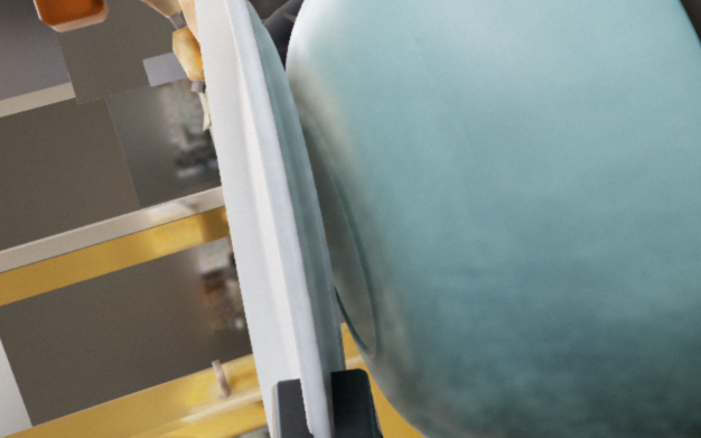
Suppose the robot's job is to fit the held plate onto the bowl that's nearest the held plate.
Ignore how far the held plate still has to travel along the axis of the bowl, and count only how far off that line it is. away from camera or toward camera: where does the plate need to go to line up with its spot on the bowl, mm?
toward camera, 4 mm
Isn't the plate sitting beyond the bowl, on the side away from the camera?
Yes
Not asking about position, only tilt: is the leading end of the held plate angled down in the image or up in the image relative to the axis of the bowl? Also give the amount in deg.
down, 6.7 degrees
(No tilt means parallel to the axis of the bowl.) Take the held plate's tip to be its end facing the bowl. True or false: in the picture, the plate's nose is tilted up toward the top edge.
False
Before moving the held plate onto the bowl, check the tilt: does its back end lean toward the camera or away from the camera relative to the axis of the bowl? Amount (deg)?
toward, 0.6 degrees
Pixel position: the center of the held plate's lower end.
x=294, y=250
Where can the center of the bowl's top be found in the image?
x=331, y=238
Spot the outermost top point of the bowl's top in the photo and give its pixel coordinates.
x=290, y=109
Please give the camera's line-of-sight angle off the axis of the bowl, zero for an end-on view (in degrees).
81.5 degrees
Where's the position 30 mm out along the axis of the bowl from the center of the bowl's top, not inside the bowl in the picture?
x=227, y=270
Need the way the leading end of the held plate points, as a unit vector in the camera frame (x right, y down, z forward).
[0.97, -0.18, 0.19]
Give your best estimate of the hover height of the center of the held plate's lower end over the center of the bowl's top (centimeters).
1.0 cm
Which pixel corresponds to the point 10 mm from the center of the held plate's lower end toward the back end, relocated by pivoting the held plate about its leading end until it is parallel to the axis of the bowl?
x=260, y=261
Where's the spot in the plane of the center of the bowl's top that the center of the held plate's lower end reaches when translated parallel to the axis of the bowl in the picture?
x=329, y=239
